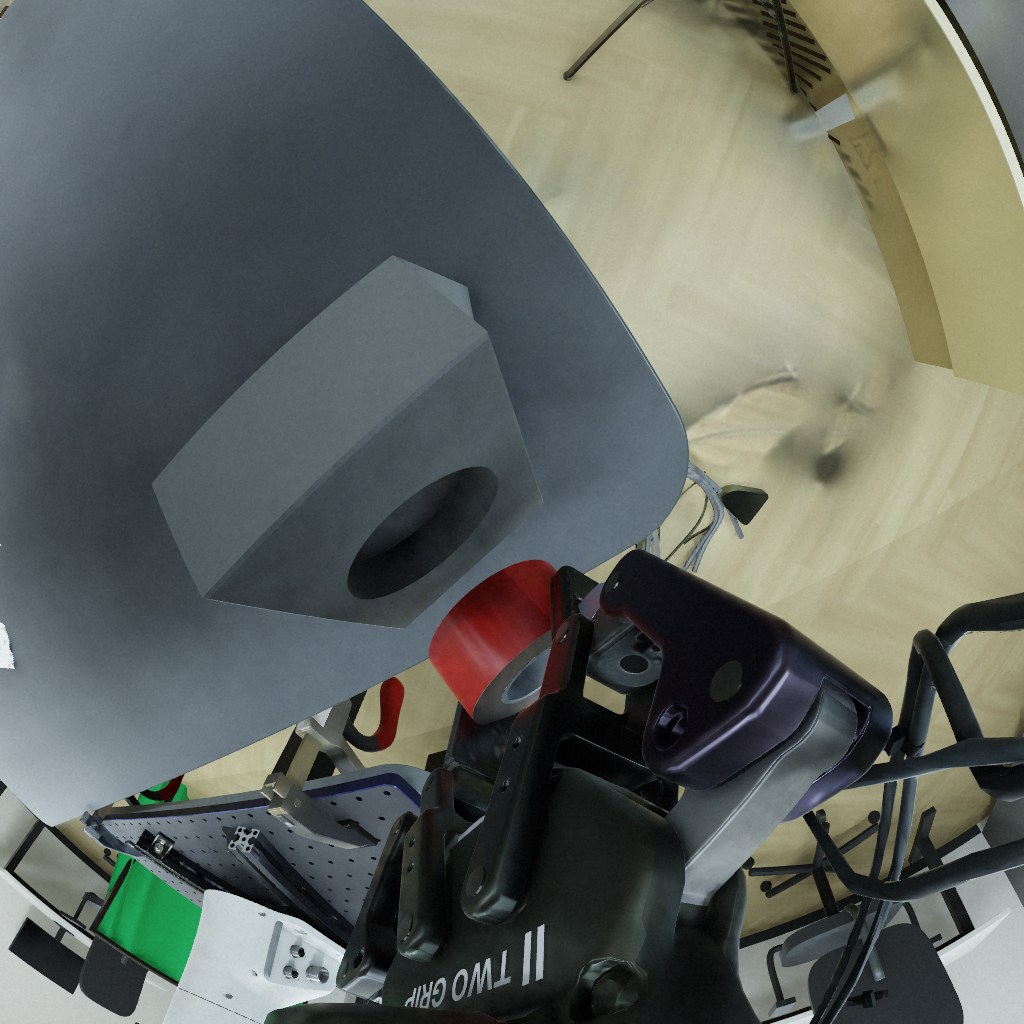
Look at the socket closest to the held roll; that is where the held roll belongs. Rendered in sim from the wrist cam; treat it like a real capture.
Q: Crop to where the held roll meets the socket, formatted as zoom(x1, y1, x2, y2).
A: zoom(280, 390, 640, 750)
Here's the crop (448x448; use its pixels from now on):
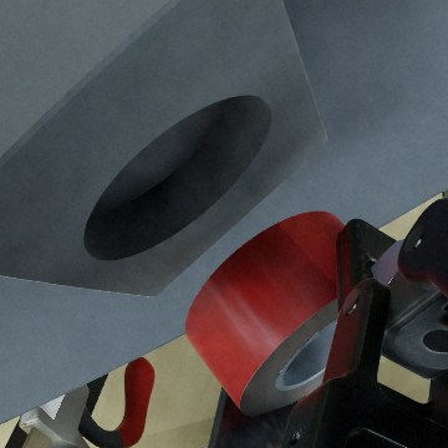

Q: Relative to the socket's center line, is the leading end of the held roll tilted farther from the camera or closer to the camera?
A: Farther

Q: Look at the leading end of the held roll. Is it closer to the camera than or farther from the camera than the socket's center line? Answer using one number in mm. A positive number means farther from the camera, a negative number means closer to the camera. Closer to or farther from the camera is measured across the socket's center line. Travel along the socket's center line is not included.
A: 32.7

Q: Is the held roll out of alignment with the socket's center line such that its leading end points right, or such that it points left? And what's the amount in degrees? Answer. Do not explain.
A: Right, 1°

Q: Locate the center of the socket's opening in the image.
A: (182, 183)

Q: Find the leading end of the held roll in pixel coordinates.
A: (266, 283)

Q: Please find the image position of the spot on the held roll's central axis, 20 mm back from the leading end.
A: (313, 338)

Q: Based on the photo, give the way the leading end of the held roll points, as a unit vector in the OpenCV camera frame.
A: [-0.60, -0.59, 0.53]

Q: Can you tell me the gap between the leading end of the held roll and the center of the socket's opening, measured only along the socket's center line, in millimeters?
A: 24.5 mm

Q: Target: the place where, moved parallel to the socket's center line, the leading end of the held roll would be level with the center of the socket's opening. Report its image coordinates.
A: (209, 217)
